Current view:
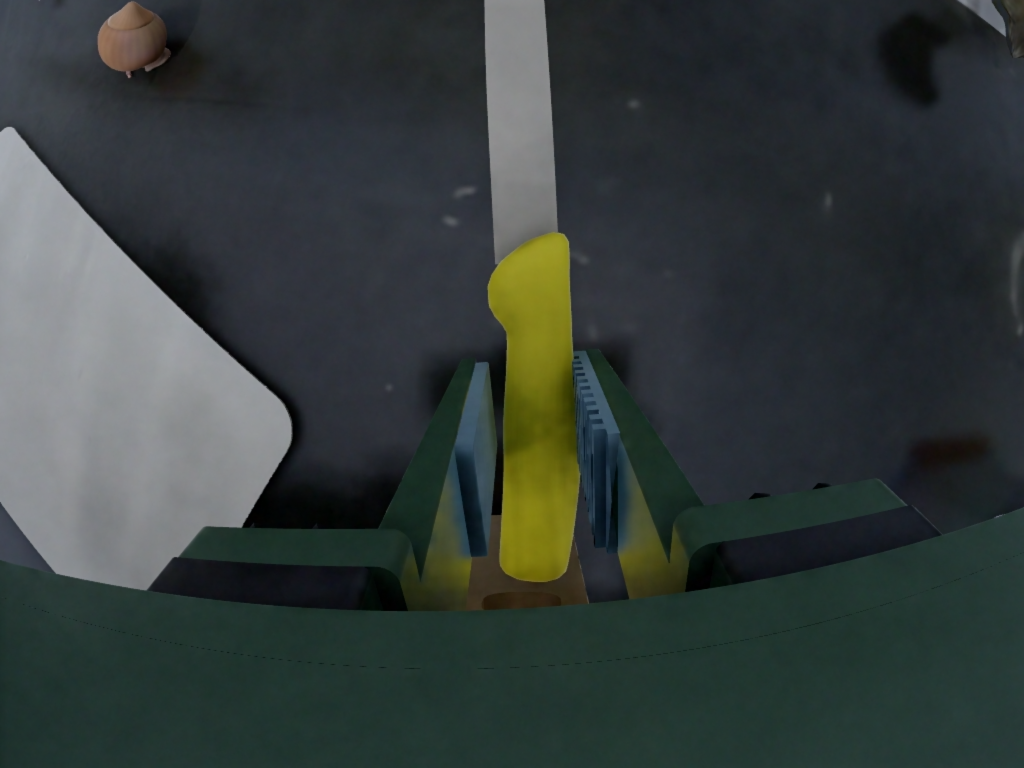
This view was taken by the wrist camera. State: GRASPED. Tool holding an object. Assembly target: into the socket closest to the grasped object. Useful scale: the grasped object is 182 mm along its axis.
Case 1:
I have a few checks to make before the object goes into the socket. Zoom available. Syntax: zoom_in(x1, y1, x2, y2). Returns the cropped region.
zoom_in(420, 290, 830, 700)
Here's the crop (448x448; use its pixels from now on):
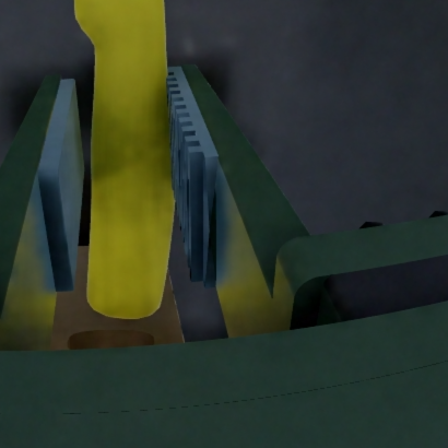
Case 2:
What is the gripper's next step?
Tilt the object's back end 14 deg away from the camera, pivoting on its leading end. Move the object 4.3 mm left. Then push it straight in.
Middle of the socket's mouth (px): [111, 342]
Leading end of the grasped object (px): [127, 314]
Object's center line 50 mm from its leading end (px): [128, 141]
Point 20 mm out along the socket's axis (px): [109, 276]
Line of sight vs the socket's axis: 59 deg
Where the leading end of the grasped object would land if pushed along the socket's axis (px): [127, 341]
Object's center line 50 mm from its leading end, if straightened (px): [124, 126]
